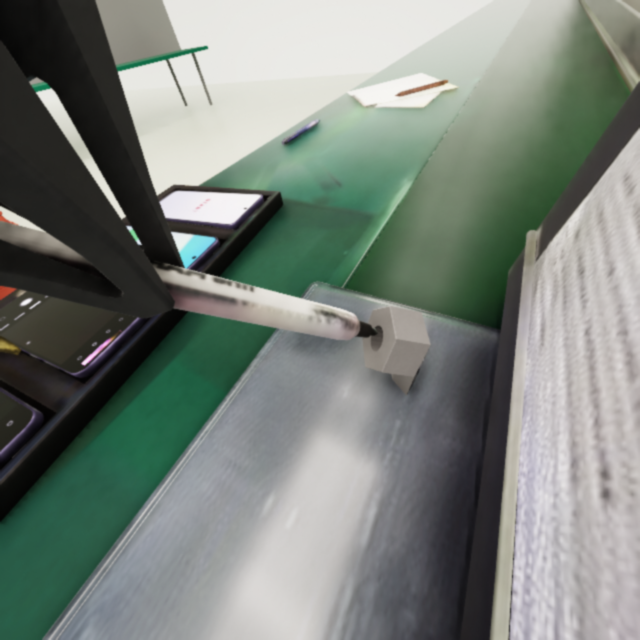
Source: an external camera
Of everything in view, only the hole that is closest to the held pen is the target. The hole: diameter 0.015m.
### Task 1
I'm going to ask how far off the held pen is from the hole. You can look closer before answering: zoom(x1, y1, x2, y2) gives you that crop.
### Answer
zoom(320, 290, 420, 390)
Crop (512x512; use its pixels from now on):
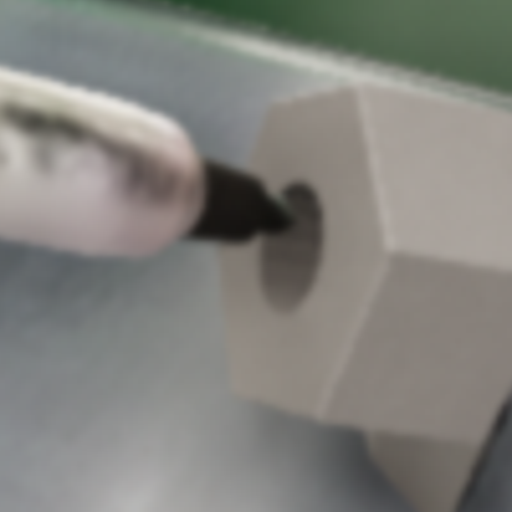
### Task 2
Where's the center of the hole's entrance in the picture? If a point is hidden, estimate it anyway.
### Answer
(289, 247)
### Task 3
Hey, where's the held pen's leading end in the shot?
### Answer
(289, 219)
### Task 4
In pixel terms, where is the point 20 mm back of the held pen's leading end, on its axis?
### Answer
(143, 186)
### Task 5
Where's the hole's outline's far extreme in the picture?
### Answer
(260, 242)
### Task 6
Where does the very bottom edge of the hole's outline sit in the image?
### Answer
(278, 314)
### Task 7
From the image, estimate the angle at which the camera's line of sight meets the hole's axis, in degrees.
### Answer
64
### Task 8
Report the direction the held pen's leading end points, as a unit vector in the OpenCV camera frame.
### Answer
[0.88, 0.20, 0.44]
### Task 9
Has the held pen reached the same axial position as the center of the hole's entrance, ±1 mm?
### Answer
yes
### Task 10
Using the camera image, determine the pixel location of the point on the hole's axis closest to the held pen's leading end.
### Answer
(284, 246)
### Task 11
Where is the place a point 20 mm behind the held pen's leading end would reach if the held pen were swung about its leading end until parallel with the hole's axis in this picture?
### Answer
(123, 190)
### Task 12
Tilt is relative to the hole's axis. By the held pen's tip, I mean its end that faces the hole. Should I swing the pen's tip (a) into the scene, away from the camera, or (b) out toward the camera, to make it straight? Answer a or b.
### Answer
b
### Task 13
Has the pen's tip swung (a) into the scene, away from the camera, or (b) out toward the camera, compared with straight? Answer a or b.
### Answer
a
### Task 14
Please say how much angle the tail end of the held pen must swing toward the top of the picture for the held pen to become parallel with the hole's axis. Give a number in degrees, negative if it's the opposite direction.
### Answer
-2
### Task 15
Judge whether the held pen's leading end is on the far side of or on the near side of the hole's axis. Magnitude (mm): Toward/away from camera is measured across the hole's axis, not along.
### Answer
0.1 mm to the near side
